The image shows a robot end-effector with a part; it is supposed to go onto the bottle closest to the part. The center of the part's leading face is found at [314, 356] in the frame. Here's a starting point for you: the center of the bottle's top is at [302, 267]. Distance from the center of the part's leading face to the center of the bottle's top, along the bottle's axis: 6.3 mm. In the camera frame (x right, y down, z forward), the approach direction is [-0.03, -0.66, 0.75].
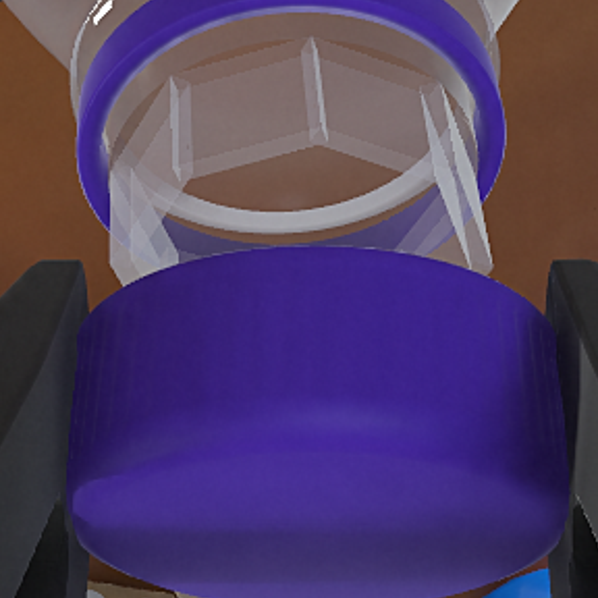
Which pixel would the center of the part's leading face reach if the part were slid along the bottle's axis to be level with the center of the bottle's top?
[307, 278]
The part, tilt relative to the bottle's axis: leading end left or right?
right
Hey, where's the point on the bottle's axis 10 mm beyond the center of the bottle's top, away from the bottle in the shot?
[314, 394]
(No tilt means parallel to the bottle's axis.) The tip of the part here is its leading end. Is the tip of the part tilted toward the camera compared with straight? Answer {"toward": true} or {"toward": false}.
{"toward": true}
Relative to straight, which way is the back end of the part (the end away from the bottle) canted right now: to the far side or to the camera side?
Far side
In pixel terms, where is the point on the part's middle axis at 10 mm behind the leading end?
[315, 514]
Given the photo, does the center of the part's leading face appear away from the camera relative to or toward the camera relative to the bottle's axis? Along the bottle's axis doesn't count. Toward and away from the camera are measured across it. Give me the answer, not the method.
away
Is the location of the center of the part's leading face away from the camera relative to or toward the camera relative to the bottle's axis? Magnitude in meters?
away, 0.0011 m
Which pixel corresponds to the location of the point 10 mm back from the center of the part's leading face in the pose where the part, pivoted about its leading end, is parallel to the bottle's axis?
[327, 494]
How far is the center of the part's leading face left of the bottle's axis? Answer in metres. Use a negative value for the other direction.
-0.0002
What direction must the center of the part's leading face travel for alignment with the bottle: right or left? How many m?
left, 0.0002 m
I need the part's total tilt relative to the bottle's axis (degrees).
14°
